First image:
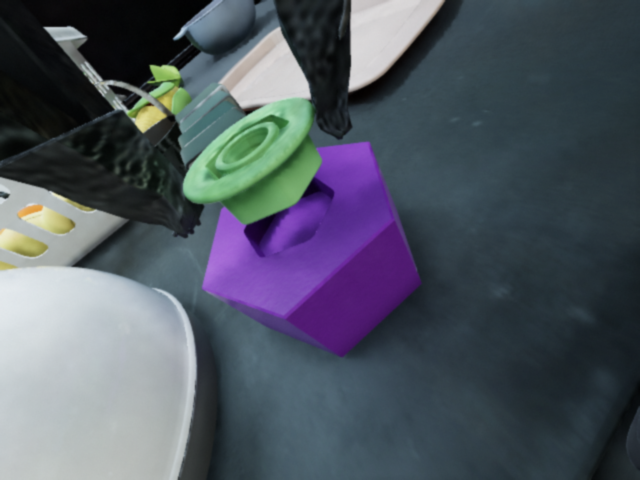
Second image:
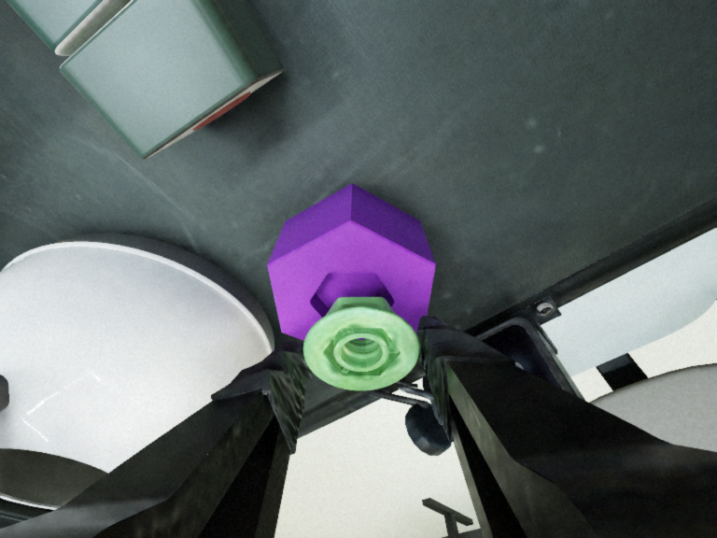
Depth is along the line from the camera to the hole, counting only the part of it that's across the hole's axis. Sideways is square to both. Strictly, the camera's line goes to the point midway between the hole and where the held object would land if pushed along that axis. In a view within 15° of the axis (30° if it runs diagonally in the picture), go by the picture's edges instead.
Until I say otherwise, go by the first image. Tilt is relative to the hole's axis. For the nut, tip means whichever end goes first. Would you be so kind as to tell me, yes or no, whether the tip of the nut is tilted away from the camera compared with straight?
No
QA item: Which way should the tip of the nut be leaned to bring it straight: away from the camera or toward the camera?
The tip should be leaned 3° away from the camera.
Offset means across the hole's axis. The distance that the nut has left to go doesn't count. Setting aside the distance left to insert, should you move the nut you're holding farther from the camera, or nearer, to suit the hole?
Farther
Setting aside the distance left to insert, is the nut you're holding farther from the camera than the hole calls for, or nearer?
Nearer
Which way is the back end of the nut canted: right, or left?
It's canted right.
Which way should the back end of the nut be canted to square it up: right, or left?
It should be canted left.
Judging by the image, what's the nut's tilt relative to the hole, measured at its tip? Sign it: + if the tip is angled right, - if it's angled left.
-2°
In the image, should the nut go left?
Yes
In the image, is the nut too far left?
No
